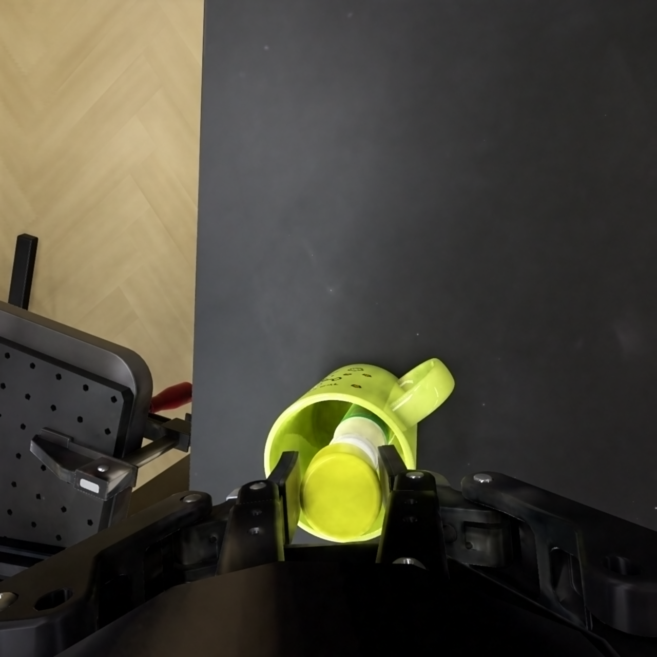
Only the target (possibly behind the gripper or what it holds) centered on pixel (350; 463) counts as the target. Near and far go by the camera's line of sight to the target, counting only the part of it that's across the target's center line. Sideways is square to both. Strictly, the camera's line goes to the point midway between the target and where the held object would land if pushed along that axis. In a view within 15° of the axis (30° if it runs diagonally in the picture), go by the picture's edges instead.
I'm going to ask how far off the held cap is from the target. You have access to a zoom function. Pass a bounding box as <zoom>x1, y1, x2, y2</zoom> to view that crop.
<zoom>250, 400, 430, 580</zoom>
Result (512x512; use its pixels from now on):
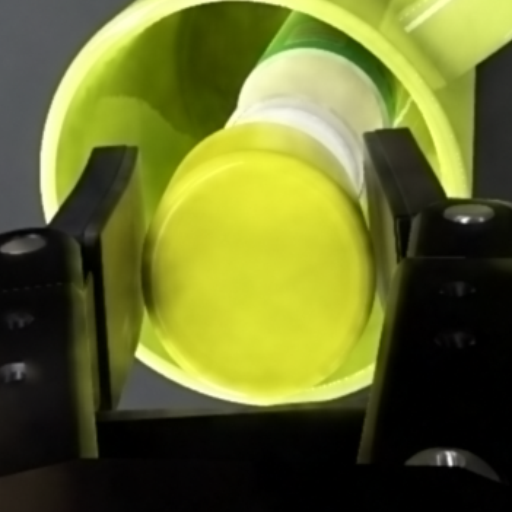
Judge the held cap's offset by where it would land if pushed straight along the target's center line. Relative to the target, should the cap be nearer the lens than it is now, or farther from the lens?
Farther
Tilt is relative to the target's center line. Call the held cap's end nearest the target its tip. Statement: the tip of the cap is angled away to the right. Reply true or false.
false
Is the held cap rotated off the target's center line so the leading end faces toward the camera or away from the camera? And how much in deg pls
18° away
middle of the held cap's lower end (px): (261, 224)
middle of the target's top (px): (286, 179)
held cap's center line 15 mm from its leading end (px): (259, 248)
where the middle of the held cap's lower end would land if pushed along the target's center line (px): (286, 169)
